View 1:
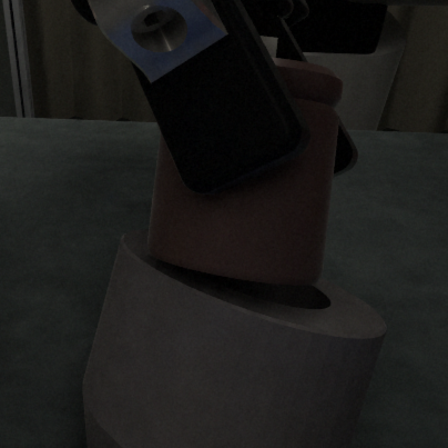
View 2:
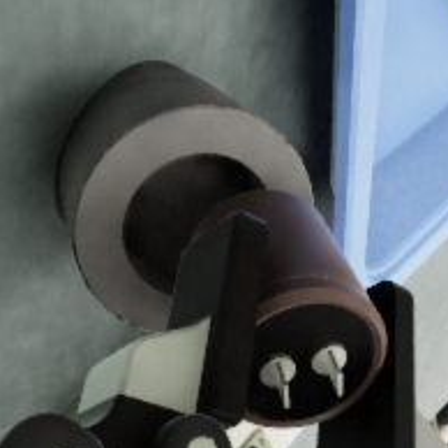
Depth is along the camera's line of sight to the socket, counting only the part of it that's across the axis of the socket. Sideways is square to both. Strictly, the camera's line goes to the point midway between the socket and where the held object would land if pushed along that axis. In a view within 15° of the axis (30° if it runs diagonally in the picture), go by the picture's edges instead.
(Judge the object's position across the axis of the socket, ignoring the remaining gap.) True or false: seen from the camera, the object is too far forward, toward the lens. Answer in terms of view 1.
True
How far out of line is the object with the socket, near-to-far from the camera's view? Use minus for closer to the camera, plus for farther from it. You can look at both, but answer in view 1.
-13.3 mm
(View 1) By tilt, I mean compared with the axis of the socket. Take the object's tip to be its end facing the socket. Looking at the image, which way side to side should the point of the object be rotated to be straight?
Left
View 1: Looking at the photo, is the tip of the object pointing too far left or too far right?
It's pointing too far right.
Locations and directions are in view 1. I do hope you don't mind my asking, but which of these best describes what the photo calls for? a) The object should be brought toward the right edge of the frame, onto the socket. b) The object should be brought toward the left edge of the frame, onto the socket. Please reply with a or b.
a
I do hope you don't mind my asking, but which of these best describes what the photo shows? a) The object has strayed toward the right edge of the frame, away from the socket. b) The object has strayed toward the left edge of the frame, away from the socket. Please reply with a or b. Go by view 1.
b
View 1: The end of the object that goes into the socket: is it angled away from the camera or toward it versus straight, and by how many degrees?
Toward the camera, 5°
